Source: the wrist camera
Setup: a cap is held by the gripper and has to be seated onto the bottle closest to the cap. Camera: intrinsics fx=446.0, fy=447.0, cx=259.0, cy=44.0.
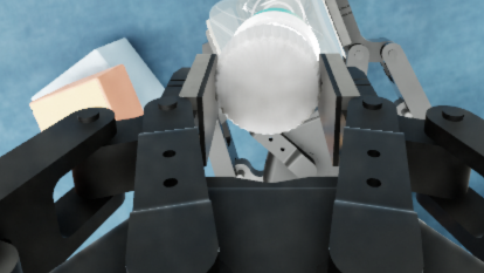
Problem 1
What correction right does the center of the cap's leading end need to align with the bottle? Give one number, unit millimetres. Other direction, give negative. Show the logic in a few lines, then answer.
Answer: Leading end at x=267, y=71, bottle at x=273, y=64
Gap along the axis ≈ 6.6 mm
Pushed straight on, it lands at x=268, y=68
Its miss has a component of 5.2 px left
Scale that way ≈ 2.68 px/mm
Offset = 5.2 / 2.68 = 1.9 mm
Answer: +1.9
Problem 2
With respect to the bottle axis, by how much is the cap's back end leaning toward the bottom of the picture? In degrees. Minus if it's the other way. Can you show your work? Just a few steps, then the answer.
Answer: Leading end at x=267, y=71
10 mm back along its center line: x=267, y=83
If it were straight, that would be at x=266, y=78
The difference has a component of 5.9 px toward the bottom of the picture
At about 2.9 px/mm, that's 5.9 / 2.9 = 2.0 mm
Its back end leans asin(2.0 / 10) = 12° that way, so its leading end points toward the top of the picture
Answer: +12
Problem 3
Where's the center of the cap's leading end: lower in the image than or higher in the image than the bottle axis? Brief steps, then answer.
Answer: Leading end at x=267, y=71, bottle at x=273, y=64
Gap along the axis ≈ 6.6 mm
Pushed straight on, it lands at x=268, y=68
Its miss has a component of 4.2 px toward the bottom of the picture
Scale that way ≈ 2.63 px/mm
Offset = 4.2 / 2.63 = 1.6 mm
Answer: Lower
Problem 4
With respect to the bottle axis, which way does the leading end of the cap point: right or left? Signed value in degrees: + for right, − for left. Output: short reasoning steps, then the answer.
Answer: Leading end at x=267, y=71
10 mm back along its center line: x=267, y=83
If it were straight, that would be at x=266, y=78
The difference has a component of 0.8 px right
At about 2.96 px/mm, that's 0.8 / 2.96 = 0.3 mm
Its back end leans asin(0.3 / 10) = 2° that way, so its leading end points left
Answer: -2
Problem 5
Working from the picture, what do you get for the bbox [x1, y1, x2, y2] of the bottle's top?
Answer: [233, 23, 313, 103]
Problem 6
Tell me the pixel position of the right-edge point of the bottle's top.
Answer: x=314, y=64
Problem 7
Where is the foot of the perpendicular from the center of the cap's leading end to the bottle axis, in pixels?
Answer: x=273, y=67
